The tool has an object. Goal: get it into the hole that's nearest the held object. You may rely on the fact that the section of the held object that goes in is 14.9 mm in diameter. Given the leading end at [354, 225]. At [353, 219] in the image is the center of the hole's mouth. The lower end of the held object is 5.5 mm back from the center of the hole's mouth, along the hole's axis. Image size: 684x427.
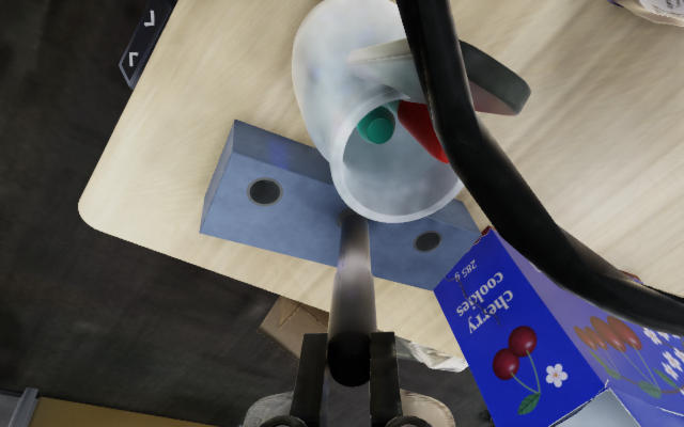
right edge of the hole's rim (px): [366, 215]
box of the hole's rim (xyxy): [339, 208, 366, 229]
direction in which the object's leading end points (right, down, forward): [0.04, -0.34, 0.94]
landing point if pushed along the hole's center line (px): [353, 219]
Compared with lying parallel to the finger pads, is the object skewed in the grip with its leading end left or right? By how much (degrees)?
left, 0.3 degrees
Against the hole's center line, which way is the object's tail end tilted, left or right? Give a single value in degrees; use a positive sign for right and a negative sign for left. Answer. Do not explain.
-5.7
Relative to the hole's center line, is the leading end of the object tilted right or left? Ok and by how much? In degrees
right, 5.7 degrees
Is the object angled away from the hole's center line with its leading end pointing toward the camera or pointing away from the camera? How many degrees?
away, 21.8 degrees
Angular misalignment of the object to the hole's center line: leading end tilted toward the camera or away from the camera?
away
